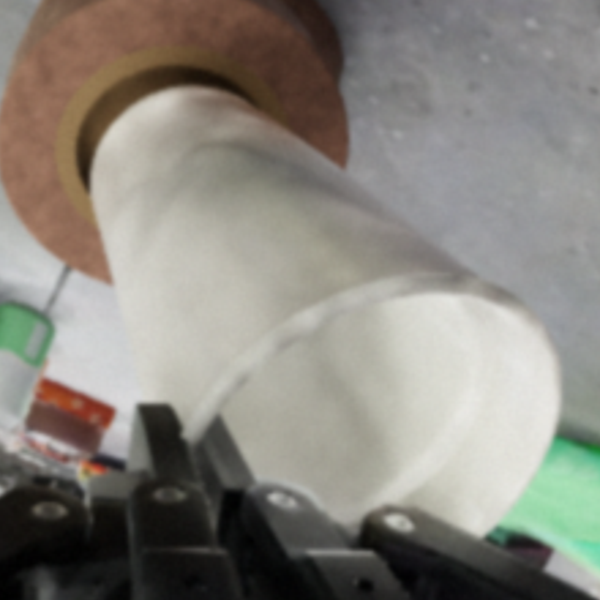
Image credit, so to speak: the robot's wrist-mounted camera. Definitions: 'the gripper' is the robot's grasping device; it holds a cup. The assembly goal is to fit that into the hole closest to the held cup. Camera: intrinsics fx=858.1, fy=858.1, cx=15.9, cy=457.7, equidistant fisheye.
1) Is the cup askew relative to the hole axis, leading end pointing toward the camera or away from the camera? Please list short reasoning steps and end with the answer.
Leading end at [185, 175]
50 mm back along its center line: [233, 244]
If it were straight, that would be at [198, 261]
The difference has a component of 10.2 px toward the camera
At about 2.82 px/mm, that's 10.2 / 2.82 = 3.6 mm
Its tail end leans asin(3.6 / 50) = 4° that way, so its leading end points away from the camera
=> away

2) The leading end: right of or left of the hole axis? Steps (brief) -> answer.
Leading end at [185, 175], hole at [174, 155]
Gap along the axis ≈ 17.9 mm
Pushed straight in, it lands at [180, 150]
Its miss has a component of 6.8 px right
Scale that way ≈ 2.83 px/mm
Offset = 6.8 / 2.83 = 2.4 mm
=> right

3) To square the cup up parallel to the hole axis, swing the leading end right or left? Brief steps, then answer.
Leading end at [185, 175]
50 mm back along its center line: [233, 244]
If it were straight, that would be at [198, 261]
The difference has a component of 36.6 px right
At about 3.45 px/mm, that's 36.6 / 3.45 = 10.6 mm
Its tail end leans asin(10.6 / 50) = 12° that way, so its leading end points left
=> right
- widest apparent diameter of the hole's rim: 196 px
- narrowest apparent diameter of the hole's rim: 170 px
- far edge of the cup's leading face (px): [198, 255]
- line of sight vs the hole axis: 29 deg
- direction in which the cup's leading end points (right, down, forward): [-0.12, -0.66, 0.74]
